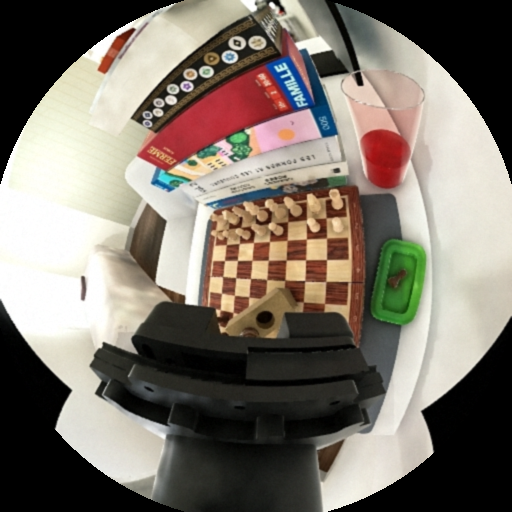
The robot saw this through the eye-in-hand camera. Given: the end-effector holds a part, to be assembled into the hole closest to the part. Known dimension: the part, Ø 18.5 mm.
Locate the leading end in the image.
(249, 335)
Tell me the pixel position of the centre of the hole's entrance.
(265, 320)
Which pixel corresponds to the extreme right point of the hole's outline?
(274, 319)
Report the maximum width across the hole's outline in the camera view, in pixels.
19
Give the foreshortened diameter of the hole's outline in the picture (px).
18
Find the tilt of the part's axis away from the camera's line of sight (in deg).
18.3
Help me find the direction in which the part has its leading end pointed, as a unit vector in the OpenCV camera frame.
[-0.01, 0.11, 0.99]
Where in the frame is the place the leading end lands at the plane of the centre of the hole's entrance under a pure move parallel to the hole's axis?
(249, 331)
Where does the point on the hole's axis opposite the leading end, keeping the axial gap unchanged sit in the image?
(266, 323)
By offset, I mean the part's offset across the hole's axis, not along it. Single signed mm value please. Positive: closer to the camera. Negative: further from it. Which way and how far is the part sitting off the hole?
-10.8
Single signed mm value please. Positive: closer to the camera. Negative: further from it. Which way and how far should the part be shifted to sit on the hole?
10.8
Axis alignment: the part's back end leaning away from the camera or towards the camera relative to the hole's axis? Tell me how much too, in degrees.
Hard to tell from this view: somewhere between 41.0° towards and 10.0° away. I'd look again from closer, or from another side.
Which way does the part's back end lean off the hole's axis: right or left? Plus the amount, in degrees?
Can't tell exactly from this view: probably between 15.0° left and 36.0° right. A closer look or another angle would help.
